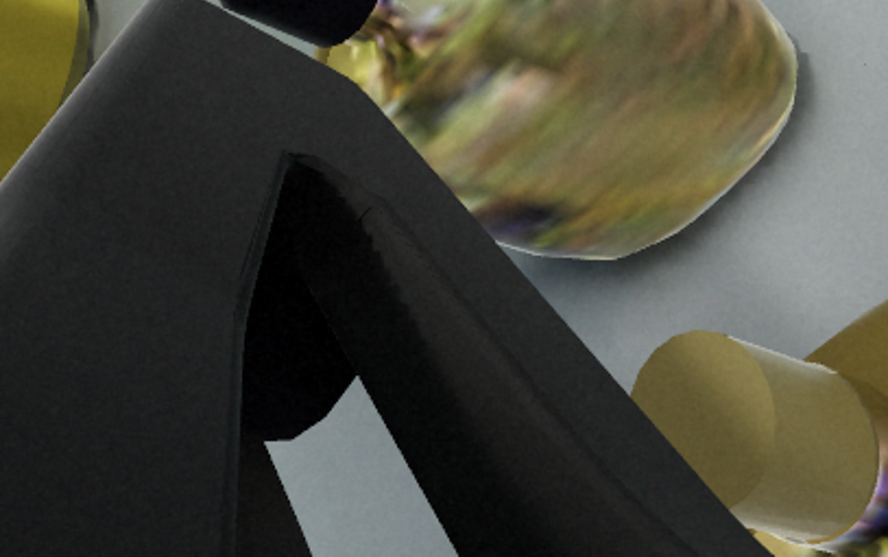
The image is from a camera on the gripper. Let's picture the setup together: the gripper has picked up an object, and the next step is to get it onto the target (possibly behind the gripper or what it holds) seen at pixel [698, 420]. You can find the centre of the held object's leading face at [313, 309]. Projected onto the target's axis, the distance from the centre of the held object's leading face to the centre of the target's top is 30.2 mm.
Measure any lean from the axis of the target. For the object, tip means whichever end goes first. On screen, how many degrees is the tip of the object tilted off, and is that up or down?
5.9°, down

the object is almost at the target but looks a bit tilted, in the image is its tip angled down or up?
its tip is angled down.

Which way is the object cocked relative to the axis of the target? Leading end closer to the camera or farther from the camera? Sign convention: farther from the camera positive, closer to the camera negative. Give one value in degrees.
-7.5

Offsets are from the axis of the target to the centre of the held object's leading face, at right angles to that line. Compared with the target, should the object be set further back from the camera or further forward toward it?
Further forward

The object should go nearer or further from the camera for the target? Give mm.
Nearer, 4.0 mm.

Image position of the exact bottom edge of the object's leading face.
[266, 443]

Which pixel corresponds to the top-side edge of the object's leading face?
[357, 182]

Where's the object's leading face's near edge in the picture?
[386, 328]

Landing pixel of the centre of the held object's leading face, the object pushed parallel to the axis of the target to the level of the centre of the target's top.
[649, 406]
